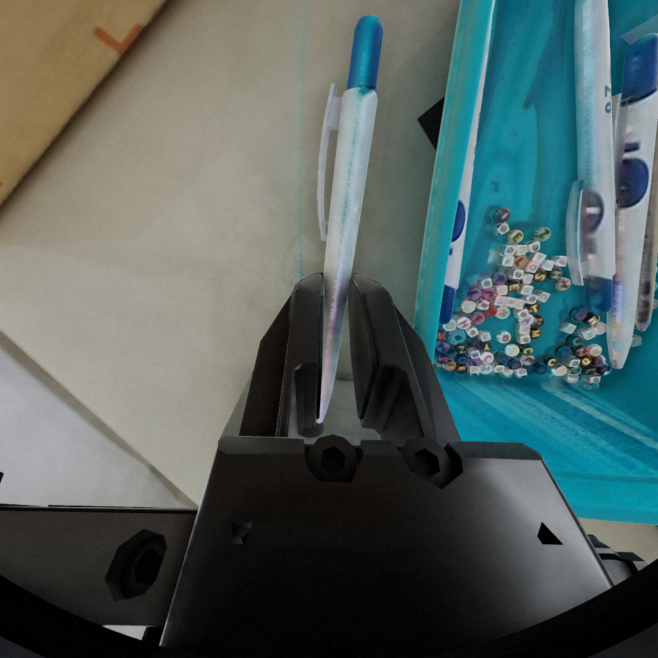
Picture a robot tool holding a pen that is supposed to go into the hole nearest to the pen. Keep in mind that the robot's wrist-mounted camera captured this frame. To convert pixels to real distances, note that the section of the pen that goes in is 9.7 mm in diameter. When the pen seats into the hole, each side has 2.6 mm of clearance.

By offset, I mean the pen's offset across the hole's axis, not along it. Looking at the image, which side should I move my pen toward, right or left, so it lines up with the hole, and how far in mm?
Left, 4.3 mm
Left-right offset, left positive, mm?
-4.3 mm
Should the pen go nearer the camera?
No
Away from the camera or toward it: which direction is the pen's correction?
Away from the camera.
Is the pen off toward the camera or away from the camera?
toward the camera
